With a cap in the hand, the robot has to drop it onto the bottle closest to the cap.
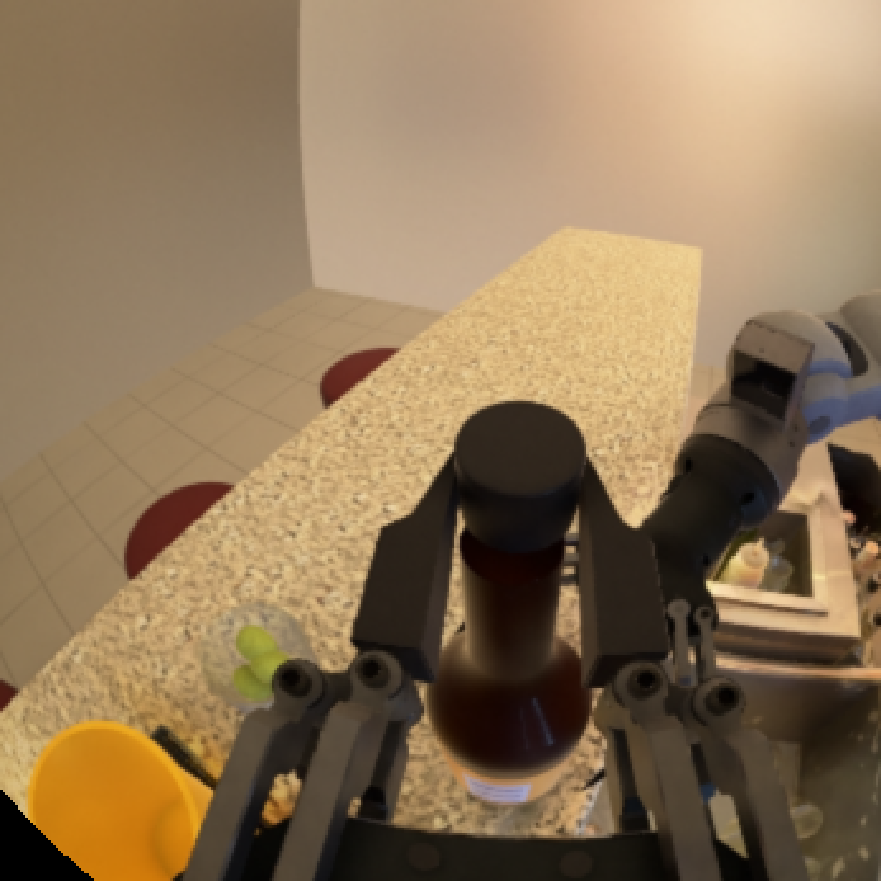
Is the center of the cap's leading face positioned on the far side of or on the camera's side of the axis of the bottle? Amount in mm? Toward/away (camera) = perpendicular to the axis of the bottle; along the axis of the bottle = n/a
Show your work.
Lower end at (518, 503), bottle at (512, 539)
Gap along the axis ≈ 5.5 mm
Pushed straight on, it lands at (517, 516)
Its miss has a component of 23.1 px away from the camera
Scale that way ≈ 2.81 px/mm
Offset = 23.1 / 2.81 = 8.2 mm
=> far side, 8.2 mm
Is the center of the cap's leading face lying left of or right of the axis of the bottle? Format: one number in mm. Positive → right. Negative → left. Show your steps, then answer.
Lower end at (518, 503), bottle at (512, 539)
Gap along the axis ≈ 5.5 mm
Pushed straight on, it lands at (517, 516)
Its miss has a component of 4.3 px right
Scale that way ≈ 3.76 px/mm
Offset = 4.3 / 3.76 = 1.1 mm
=> 1.1
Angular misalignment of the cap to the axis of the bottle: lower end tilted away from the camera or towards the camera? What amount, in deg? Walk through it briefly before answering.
Lower end at (518, 503)
20 mm back along its center line: (520, 453)
If it were straight, that would be at (520, 446)
The difference has a component of 6.3 px towards the camera
At about 2.72 px/mm, that's 6.3 / 2.72 = 2.3 mm
Its tail end leans asin(2.3 / 20) = 7° that way, so its lower end points away from the camera
=> away, 7°
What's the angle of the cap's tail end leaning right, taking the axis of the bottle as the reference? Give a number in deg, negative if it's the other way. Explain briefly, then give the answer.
Lower end at (518, 503)
20 mm back along its center line: (520, 453)
If it were straight, that would be at (520, 446)
The difference has a component of 0.0 px left
At about 4.22 px/mm, that's 0.0 / 4.22 = 0.0 mm
Its tail end leans asin(0.0 / 20) = 0° that way
=> 0
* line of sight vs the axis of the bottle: 39°
